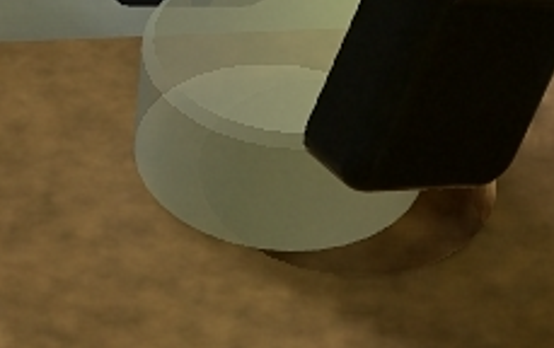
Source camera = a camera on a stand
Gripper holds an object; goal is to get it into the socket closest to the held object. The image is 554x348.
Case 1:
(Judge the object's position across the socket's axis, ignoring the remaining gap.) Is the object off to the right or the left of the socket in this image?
The left
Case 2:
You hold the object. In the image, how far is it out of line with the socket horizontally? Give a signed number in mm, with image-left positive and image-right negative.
+6 mm
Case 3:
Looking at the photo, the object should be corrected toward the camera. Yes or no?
Yes
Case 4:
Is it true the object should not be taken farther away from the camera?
Yes
